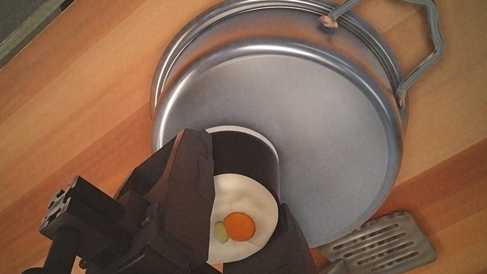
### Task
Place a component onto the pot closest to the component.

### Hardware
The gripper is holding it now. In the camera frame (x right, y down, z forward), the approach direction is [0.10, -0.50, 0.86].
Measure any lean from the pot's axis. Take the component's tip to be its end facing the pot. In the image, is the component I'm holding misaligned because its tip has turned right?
No

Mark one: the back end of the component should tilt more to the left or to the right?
left

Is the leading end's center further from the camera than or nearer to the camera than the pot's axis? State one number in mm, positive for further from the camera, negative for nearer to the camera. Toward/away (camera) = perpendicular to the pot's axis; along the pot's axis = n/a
-0.2

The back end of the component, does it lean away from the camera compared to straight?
Yes

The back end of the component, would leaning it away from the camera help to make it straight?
No

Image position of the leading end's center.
[224, 167]

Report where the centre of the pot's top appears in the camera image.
[273, 160]

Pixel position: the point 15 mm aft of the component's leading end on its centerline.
[221, 202]

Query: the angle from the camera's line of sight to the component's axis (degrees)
44°

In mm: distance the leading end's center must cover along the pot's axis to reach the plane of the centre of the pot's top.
8.7 mm

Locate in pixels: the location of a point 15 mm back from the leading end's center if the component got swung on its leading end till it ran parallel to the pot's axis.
[218, 195]

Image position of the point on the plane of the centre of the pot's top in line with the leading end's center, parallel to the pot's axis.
[227, 153]
